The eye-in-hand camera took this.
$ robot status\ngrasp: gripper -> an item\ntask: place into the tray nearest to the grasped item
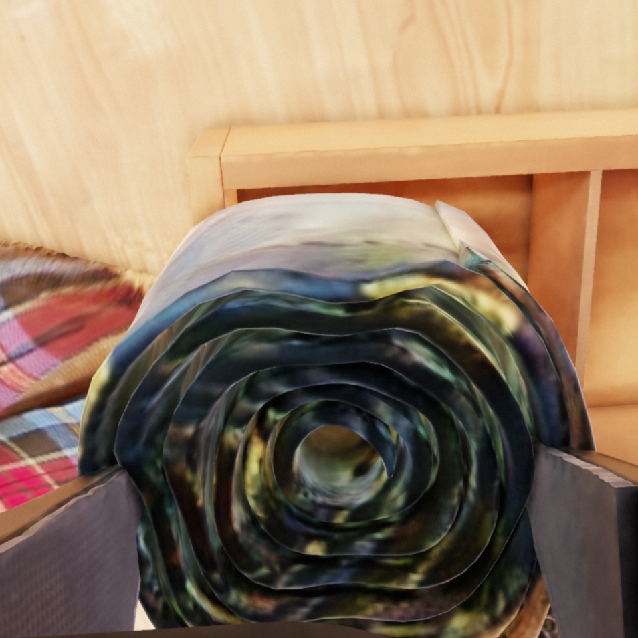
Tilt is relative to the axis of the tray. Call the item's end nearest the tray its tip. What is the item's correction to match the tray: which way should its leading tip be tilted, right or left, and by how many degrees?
Left, 3.0 degrees
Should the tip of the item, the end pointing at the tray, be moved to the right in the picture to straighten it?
No
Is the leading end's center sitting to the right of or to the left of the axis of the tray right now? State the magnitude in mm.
17.2 mm left
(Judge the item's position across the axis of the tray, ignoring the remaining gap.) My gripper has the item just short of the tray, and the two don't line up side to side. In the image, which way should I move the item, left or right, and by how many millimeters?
Right, 17.2 mm
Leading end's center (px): [338, 363]
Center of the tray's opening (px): [412, 353]
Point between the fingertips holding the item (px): [337, 436]
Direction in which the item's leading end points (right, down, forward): [-0.04, -0.42, 0.91]
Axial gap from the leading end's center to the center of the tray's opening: 3.5 mm
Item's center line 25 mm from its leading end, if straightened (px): [347, 411]
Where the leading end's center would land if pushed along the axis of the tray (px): [337, 357]
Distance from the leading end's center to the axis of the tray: 17.7 mm
